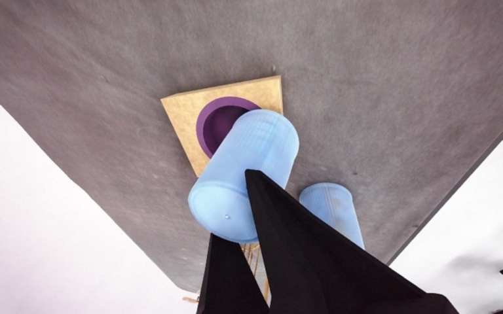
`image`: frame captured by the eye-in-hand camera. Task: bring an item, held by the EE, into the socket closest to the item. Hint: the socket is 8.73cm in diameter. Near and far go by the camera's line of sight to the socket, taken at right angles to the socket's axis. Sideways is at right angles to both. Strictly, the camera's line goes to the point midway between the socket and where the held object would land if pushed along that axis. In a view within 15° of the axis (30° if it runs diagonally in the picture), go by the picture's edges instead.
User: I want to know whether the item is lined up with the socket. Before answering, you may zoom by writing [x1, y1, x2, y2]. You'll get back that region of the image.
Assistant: [130, 40, 360, 270]
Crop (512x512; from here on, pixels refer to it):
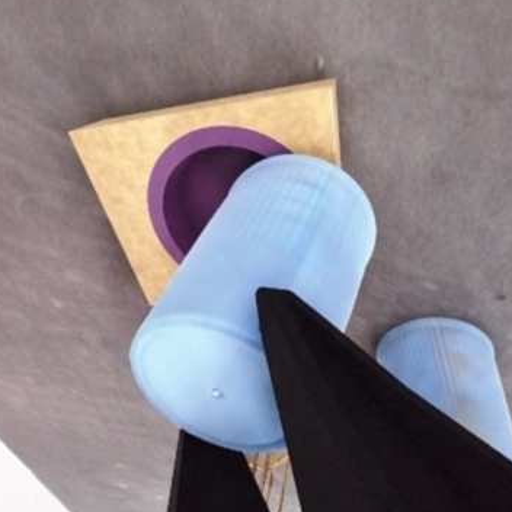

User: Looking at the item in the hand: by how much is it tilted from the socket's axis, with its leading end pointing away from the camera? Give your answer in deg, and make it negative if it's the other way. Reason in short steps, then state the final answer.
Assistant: Leading end at (295, 231)
50 mm back along its center line: (270, 282)
If it were straight, that would be at (279, 287)
The difference has a component of 0.5 px toward the camera
At about 1.83 px/mm, that's 0.5 / 1.83 = 0.3 mm
Its tail end leans asin(0.3 / 50) = 0° that way
Answer: 0

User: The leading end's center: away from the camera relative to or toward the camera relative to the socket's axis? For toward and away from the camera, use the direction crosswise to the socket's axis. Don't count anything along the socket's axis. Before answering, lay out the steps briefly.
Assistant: Leading end at (295, 231), socket at (234, 223)
Gap along the axis ≈ 4.0 mm
Pushed straight in, it lands at (296, 228)
Its miss has a component of 21.9 px toward the camera
Scale that way ≈ 1.52 px/mm
Offset = 21.9 / 1.52 = 14.4 mm
Answer: toward

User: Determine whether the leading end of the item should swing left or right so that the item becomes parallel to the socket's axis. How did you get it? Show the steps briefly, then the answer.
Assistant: Leading end at (295, 231)
50 mm back along its center line: (270, 282)
If it were straight, that would be at (279, 287)
The difference has a component of 9.9 px left
At about 2.34 px/mm, that's 9.9 / 2.34 = 4.2 mm
Its tail end leans asin(4.2 / 50) = 5° that way, so its leading end points right
Answer: left

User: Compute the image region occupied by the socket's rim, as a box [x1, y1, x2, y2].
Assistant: [163, 146, 309, 283]

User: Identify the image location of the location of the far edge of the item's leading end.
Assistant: (267, 284)
